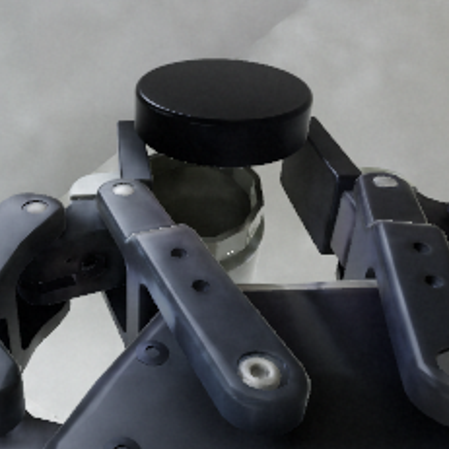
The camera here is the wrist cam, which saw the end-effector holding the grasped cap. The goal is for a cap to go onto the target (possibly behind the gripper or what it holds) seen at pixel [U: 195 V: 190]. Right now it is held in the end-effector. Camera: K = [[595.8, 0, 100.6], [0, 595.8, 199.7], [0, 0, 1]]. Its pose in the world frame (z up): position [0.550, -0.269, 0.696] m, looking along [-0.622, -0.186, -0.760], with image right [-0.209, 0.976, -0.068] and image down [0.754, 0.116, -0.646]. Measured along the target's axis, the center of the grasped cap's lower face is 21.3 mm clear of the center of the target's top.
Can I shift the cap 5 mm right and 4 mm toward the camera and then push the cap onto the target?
Not yet. That move goes the wrong way. Swing the cap's top 18° toward the camera, pivoting on its lower end. Move the cap 5 mm left and 4 mm toward the camera. Then slide it straight on.
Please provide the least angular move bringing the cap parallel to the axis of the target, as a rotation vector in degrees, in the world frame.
[-1, 18, 0]
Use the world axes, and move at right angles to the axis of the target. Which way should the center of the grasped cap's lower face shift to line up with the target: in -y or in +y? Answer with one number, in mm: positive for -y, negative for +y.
5
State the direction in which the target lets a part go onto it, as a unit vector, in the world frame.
[0.00, 0.00, -1.00]
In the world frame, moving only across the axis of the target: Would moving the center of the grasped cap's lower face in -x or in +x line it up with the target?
+x
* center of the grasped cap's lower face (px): (218, 128)
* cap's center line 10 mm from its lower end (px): (222, 92)
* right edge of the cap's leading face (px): (306, 133)
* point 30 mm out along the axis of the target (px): (202, 112)
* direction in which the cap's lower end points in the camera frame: [0.02, 0.85, 0.53]
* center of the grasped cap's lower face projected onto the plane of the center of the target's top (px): (212, 181)
